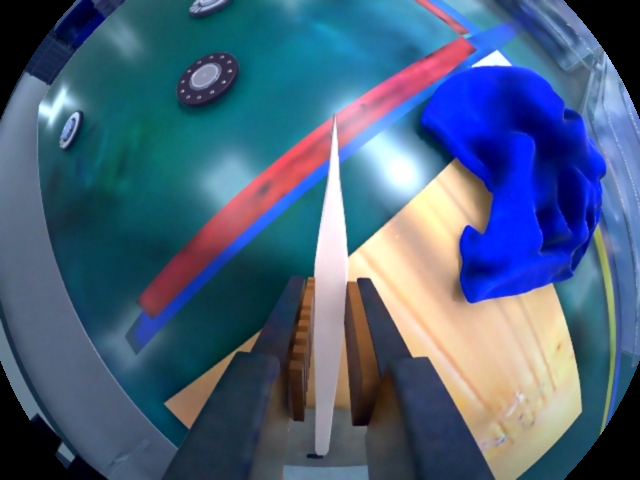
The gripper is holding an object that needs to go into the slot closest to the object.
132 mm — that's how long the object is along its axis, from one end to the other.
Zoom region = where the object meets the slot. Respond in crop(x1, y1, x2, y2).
crop(260, 370, 360, 470)
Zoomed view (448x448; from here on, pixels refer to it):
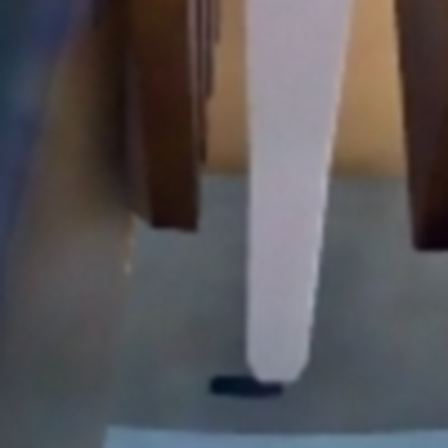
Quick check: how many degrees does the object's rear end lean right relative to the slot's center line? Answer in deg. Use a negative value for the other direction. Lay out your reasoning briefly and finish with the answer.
Leading end at (276, 375)
30 mm back along its center line: (290, 154)
If it were straight, that would be at (290, 158)
The difference has a component of 0.6 px right
At about 12.52 px/mm, that's 0.6 / 12.52 = 0.0 mm
Its rear end leans asin(0.0 / 30) = 0° that way
Final answer: 0
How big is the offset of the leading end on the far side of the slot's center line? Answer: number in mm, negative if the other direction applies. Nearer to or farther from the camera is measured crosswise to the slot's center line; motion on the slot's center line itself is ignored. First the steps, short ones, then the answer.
Leading end at (276, 375), slot at (245, 386)
Gap along the axis ≈ 1.8 mm
Pushed straight in, it lands at (275, 385)
Its miss has a component of 2.6 px away from the camera
Scale that way ≈ 7.3 px/mm
Offset = 2.6 / 7.3 = 0.4 mm
Final answer: 0.4
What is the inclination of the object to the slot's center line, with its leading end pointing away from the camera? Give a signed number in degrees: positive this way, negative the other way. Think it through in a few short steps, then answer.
If it were straight, the object would be seen about 38° from end-on
It's seen about 39° from end-on
Its rear end leans 39 - 38 = 1° away from the camera, so its leading end points towards the camera
Final answer: -1
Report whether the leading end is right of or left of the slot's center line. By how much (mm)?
right, 2.8 mm
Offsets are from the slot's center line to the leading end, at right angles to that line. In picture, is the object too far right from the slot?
Yes
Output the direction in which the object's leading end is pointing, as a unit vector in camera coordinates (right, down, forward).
[-0.04, 1.00, -0.02]
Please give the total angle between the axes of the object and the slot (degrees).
1°
